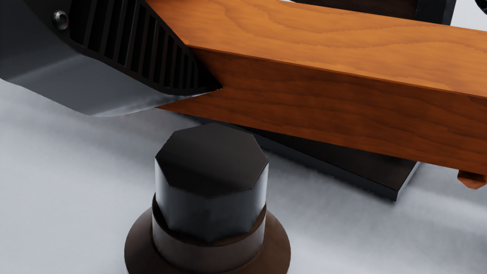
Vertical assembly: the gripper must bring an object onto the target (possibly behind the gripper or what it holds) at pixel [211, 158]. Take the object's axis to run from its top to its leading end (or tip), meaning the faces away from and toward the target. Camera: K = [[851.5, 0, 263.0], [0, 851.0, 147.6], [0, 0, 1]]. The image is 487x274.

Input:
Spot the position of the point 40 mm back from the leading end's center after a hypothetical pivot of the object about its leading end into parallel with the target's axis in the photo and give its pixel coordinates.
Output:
[213, 2]
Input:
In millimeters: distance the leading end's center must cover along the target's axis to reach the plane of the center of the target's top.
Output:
12 mm
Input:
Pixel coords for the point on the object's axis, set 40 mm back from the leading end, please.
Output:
[181, 16]
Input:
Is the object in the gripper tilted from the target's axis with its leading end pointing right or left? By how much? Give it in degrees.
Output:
Right, 11 deg
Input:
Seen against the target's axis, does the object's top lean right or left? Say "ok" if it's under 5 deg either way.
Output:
Left
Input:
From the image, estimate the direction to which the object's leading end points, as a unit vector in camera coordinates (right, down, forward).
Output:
[0.12, 0.65, 0.75]
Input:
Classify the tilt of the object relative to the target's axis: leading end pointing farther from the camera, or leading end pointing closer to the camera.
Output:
Farther
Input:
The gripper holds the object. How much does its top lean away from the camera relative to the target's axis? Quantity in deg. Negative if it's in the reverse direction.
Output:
-7
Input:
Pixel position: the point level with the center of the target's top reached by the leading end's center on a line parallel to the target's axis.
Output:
[209, 162]
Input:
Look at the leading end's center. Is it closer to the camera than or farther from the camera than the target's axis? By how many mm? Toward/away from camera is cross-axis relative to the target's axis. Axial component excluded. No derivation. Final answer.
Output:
Closer, 2 mm
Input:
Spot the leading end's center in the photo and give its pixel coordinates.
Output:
[209, 128]
